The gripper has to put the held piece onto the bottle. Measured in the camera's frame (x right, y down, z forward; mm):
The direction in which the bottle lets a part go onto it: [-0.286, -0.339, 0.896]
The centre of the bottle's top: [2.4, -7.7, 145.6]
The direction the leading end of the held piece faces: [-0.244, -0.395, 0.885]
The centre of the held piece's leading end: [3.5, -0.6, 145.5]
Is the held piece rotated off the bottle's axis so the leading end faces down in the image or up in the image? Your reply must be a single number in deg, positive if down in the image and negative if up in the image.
-3.2
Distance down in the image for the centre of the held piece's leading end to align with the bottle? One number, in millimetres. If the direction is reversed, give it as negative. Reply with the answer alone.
-6.6
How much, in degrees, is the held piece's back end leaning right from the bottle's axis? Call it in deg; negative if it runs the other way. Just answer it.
-2.5
